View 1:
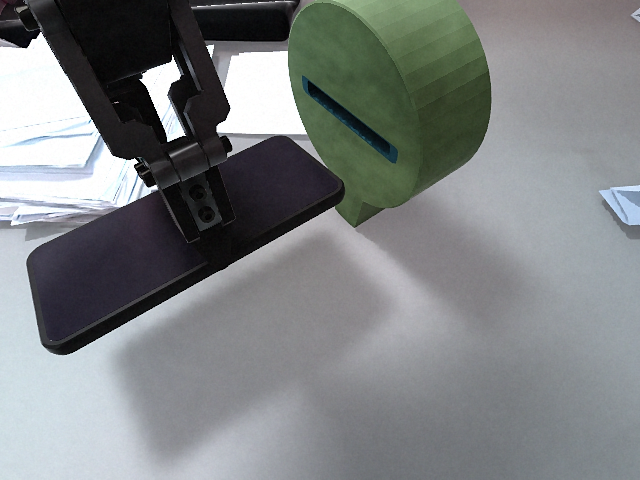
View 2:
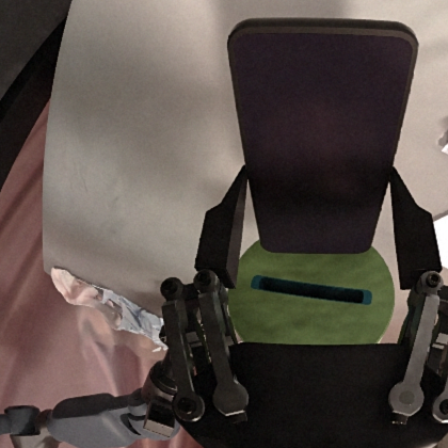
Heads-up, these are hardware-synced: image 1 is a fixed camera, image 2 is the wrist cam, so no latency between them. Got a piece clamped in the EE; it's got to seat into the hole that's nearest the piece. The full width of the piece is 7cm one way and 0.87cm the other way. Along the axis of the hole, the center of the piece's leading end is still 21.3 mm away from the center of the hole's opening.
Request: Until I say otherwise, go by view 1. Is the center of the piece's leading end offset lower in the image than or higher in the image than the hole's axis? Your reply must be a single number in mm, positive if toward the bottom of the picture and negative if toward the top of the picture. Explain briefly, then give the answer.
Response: Leading end at [314, 161], hole at [345, 116]
Gap along the axis ≈ 21.3 mm
Pushed straight in, it lands at [344, 145]
Its miss has a component of 24.7 px toward the bottom of the picture
Scale that way ≈ 1.82 px/mm
Offset = 24.7 / 1.82 = 13.6 mm
Final answer: 13.6
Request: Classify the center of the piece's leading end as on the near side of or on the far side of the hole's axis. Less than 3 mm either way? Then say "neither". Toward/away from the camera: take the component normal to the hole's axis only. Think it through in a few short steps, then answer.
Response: View 1: leading end at [314, 161], hole at [345, 116]
View 2: leading end at [315, 249], hole at [310, 290]
Let g be the gap along the axis, d the offset away from view 1's camera, and s the offset downward in view 1
s ≈ 13.5 mm
In view 1 it looks 25.8 mm out along the axis: 0.87 g + 0.5 d - 0.02 s = 25.8
In view 2 it looks 4.6 mm across the axis (right is positive): 0.82 d - 0.58 s = 4.6
Solving: g = 21.3 mm, d = 15.2 mm
Final answer: far side
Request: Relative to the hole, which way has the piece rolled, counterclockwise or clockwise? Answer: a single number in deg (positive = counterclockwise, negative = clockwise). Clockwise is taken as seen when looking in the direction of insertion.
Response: 9
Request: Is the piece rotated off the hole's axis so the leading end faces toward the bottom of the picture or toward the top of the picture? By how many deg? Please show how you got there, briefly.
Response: Leading end at [314, 161]
50 mm back along its center line: [236, 201]
If it were straight, that would be at [238, 203]
The difference has a component of 2.4 px toward the top of the picture
At about 1.93 px/mm, that's 2.4 / 1.93 = 1.2 mm
Its back end leans asin(1.2 / 50) = 1° that way, so its leading end points toward the bottom of the picture
Final answer: down, 1°
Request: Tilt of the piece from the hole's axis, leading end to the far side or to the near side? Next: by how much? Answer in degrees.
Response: near side, 1°
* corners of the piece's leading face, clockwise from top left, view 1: [286, 133], [347, 182], [348, 193], [288, 144]
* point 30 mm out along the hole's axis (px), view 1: [299, 140]
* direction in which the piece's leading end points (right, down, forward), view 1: [0.82, -0.48, 0.31]
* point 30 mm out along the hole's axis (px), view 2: [309, 270]
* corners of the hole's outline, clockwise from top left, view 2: [260, 276], [364, 290], [362, 303], [257, 288]
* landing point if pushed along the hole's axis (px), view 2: [316, 264]
